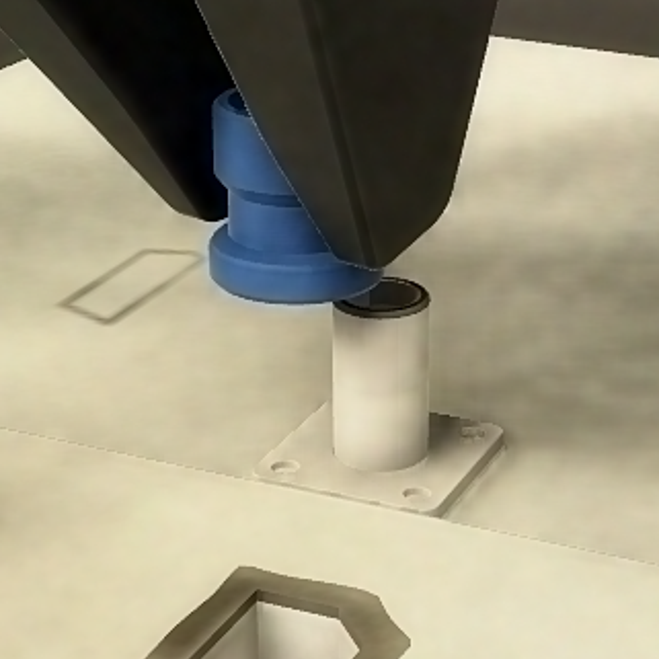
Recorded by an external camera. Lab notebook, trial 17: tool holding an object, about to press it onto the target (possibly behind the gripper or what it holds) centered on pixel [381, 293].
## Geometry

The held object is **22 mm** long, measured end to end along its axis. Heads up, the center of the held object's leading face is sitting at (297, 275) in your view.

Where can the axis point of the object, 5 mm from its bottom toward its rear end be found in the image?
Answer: (297, 218)
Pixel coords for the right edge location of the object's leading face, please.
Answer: (385, 274)
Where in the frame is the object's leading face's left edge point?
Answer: (209, 275)
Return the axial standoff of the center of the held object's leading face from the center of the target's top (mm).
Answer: 3.1 mm
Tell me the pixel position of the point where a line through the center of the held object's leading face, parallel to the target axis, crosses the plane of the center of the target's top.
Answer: (298, 309)
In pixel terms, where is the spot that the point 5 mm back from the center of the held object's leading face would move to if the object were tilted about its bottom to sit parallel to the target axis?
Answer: (297, 218)
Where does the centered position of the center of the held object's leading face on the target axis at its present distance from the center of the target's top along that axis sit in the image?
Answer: (381, 259)
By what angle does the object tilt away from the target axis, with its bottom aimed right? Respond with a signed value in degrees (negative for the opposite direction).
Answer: 0
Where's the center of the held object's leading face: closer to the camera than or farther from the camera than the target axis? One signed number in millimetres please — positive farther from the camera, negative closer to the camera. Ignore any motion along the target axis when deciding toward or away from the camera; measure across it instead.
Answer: -3.3
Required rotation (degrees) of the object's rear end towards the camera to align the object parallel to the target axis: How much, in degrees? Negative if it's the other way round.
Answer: 2
